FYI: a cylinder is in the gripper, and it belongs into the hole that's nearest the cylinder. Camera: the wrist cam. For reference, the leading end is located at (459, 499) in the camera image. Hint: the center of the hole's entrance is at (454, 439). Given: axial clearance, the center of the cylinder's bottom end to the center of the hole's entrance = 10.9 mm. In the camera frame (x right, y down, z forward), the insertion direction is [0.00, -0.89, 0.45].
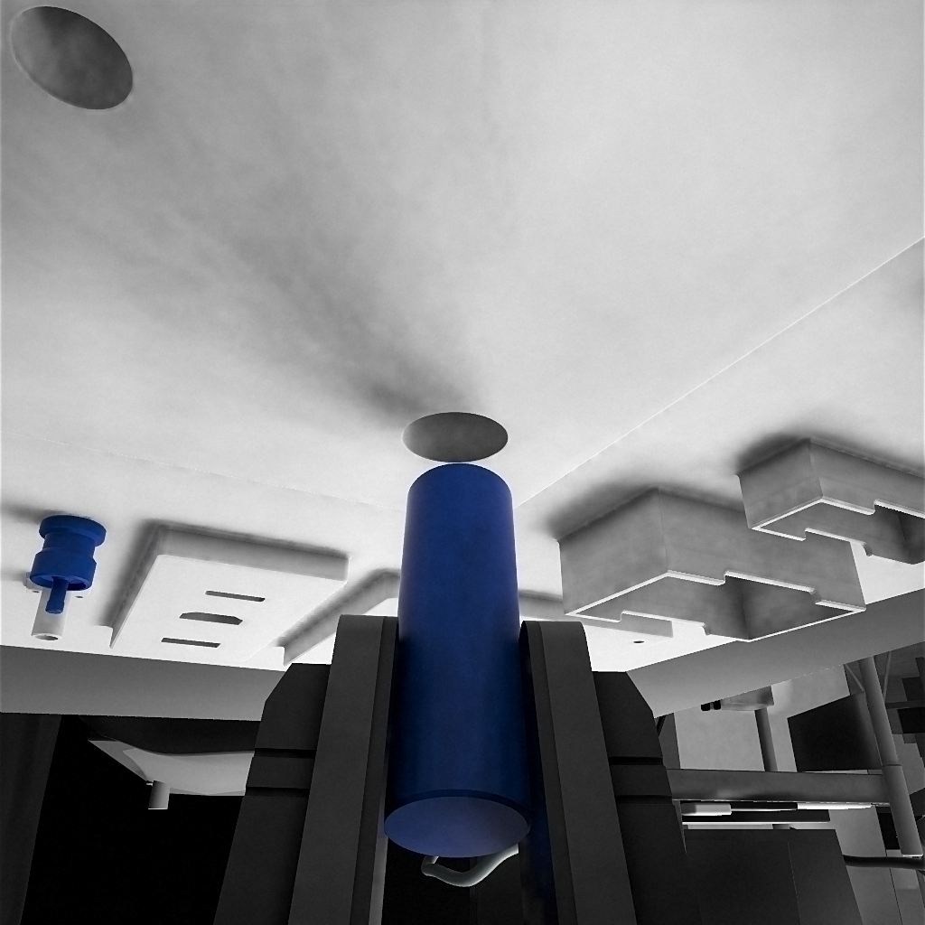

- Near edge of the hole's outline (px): (454, 412)
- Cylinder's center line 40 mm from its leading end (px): (456, 746)
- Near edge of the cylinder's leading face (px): (460, 460)
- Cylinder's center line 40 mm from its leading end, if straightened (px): (460, 781)
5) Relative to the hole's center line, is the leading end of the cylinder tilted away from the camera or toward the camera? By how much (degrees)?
Away, 21.7°
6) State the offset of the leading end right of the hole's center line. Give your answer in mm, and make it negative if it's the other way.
0.7
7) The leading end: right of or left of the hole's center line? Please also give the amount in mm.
Right, 0.7 mm
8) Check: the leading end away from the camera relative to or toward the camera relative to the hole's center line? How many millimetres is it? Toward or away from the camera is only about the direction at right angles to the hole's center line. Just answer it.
Toward, 0.6 mm
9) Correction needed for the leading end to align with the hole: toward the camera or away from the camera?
Away
